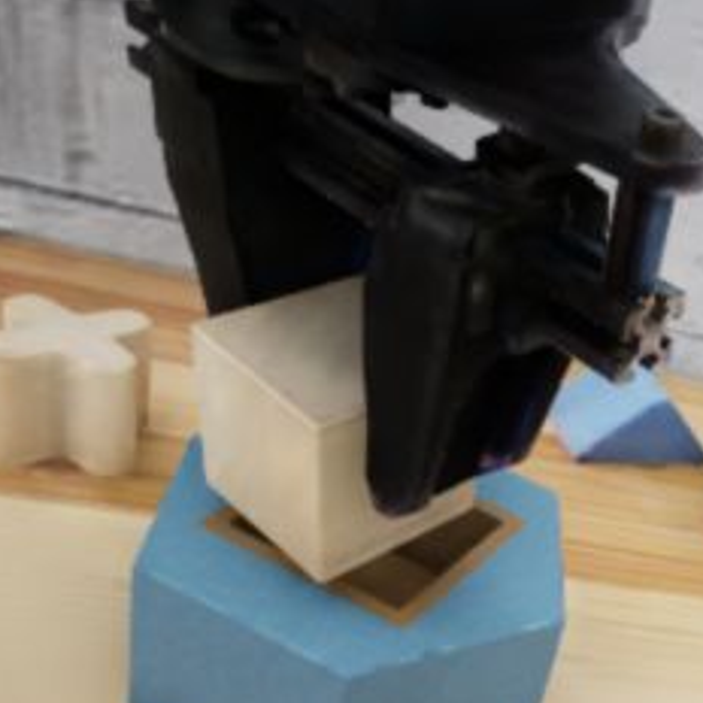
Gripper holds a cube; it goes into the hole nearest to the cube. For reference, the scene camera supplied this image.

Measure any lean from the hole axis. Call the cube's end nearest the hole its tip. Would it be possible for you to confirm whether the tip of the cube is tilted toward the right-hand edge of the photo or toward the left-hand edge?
It is tilted toward the right-hand edge.
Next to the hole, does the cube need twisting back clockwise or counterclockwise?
counterclockwise
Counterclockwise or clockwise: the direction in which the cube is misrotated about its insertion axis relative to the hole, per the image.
clockwise
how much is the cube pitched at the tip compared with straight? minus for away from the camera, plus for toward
-6°
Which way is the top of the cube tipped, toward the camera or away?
toward
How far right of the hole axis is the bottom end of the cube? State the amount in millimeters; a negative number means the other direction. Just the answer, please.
-5
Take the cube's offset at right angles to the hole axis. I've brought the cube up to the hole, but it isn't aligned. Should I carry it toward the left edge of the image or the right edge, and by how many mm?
The right edge, 5 mm
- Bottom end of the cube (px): [343, 496]
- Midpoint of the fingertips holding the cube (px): [363, 425]
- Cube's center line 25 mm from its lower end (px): [343, 368]
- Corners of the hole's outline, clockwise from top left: [226, 523], [353, 448], [504, 522], [399, 610]
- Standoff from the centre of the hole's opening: 5 mm
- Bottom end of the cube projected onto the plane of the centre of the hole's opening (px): [340, 519]
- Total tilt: 8 deg
